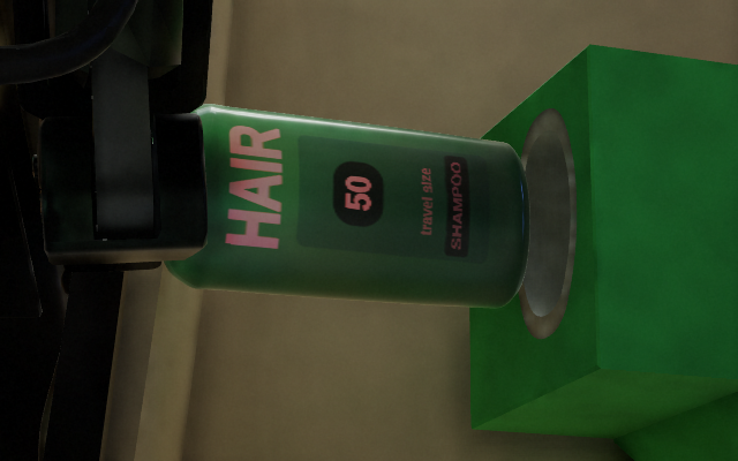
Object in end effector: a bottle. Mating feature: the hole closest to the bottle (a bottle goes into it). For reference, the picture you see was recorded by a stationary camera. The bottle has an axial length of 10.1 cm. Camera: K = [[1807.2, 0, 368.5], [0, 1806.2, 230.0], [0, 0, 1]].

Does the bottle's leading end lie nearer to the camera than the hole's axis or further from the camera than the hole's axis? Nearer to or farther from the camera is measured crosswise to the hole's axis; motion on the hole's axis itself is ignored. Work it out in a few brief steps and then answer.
Leading end at (511, 226), hole at (544, 222)
Gap along the axis ≈ 6.3 mm
Pushed straight in, it lands at (535, 228)
Its miss has a component of 7.8 px further from the camera
Scale that way ≈ 1.65 px/mm
Offset = 7.8 / 1.65 = 4.7 mm
=> further
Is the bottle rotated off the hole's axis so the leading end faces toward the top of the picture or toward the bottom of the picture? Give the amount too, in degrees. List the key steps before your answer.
Leading end at (511, 226)
50 mm back along its center line: (311, 205)
If it were straight, that would be at (310, 204)
The difference has a component of 0.8 px toward the bottom of the picture
At about 4.36 px/mm, that's 0.8 / 4.36 = 0.2 mm
Its rear end leans asin(0.2 / 50) = 0° that way
=> 0 degrees
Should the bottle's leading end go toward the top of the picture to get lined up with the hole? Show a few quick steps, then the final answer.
Leading end at (511, 226), hole at (544, 222)
Gap along the axis ≈ 6.3 mm
Pushed straight in, it lands at (535, 228)
Its miss has a component of 6.7 px toward the bottom of the picture
Scale that way ≈ 4.2 px/mm
Offset = 6.7 / 4.2 = 1.6 mm
=> yes
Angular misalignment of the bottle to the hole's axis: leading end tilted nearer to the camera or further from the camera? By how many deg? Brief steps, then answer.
If it were straight, the bottle would be seen about 68° from end-on
It's seen about 66° from end-on
Its rear end leans 68 - 66 = 2° nearer to the camera, so its leading end points further from the camera
=> further, 2 degrees
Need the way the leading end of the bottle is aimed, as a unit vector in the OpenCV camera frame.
[0.94, 0.09, 0.33]
